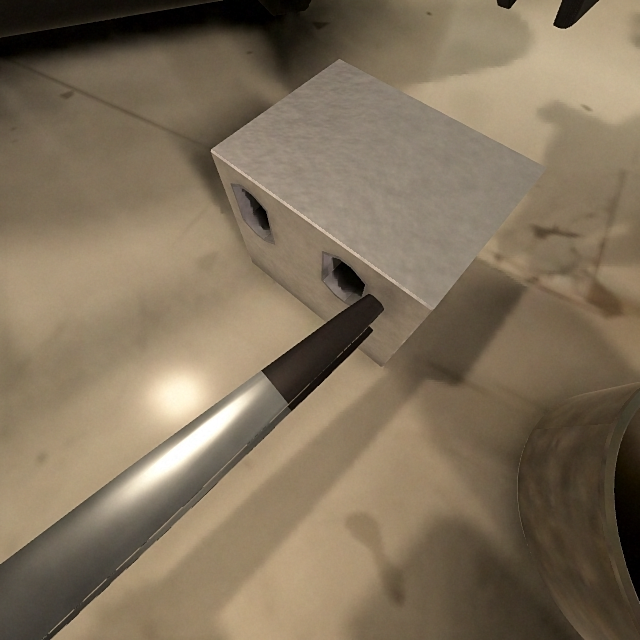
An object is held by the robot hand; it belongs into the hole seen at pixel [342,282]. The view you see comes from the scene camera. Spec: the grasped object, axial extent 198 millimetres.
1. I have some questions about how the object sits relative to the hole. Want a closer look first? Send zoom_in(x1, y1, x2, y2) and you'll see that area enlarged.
zoom_in(180, 130, 520, 470)
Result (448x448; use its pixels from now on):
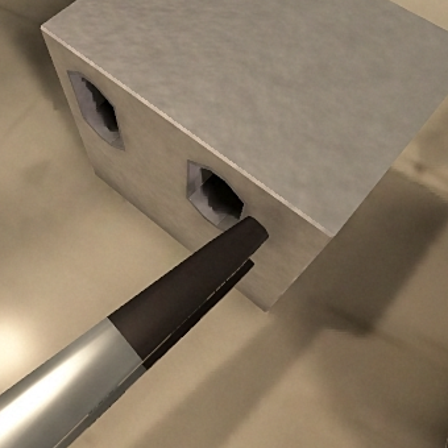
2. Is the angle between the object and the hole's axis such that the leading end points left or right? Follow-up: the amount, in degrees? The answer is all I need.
Right, 8 deg
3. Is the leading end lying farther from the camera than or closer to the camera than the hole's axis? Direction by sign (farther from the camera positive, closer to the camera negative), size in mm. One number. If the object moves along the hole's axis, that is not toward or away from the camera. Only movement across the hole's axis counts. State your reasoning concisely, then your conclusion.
Leading end at [251, 242], hole at [213, 200]
Gap along the axis ≈ 4.0 mm
Pushed straight in, it lands at [264, 228]
Its miss has a component of 13.7 px closer to the camera
Scale that way ≈ 2.12 px/mm
Offset = 13.7 / 2.12 = 6.5 mm
So: -6.5
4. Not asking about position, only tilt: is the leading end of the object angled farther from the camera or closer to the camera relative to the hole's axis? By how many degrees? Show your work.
If it were straight, the object would be seen about 66° from end-on
It's seen about 65° from end-on
Its tail end leans 66 - 65 = 1° closer to the camera, so its leading end points farther from the camera
So: Farther, 1 deg
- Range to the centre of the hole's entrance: 8.4 cm
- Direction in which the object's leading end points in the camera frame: [0.75, -0.59, 0.29]
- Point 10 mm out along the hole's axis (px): [182, 233]
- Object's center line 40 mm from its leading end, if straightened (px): [102, 410]
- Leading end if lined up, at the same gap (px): [201, 213]
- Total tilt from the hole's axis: 8 deg
